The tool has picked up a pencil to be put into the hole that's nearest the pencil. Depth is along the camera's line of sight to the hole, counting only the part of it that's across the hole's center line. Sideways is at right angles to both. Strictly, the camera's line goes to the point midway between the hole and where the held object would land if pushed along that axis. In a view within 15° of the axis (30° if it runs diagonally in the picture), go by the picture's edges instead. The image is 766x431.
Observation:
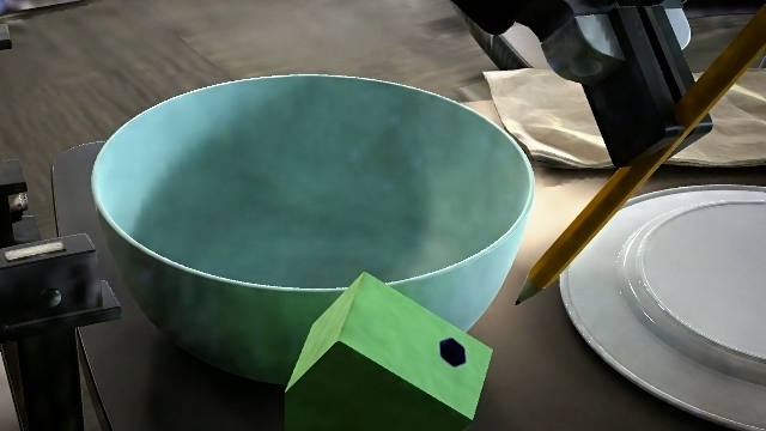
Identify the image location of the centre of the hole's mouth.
(452, 352)
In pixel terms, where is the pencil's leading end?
(515, 304)
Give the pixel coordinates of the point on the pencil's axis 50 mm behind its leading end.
(604, 205)
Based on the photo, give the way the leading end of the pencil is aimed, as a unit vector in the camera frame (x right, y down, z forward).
[-0.43, 0.59, 0.69]
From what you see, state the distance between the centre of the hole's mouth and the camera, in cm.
45.1 cm
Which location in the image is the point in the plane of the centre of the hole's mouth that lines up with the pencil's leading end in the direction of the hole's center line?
(469, 344)
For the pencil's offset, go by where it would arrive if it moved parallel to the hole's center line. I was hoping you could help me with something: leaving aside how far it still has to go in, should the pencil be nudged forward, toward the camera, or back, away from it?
forward
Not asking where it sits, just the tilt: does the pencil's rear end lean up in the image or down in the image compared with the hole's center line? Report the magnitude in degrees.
up, 5°
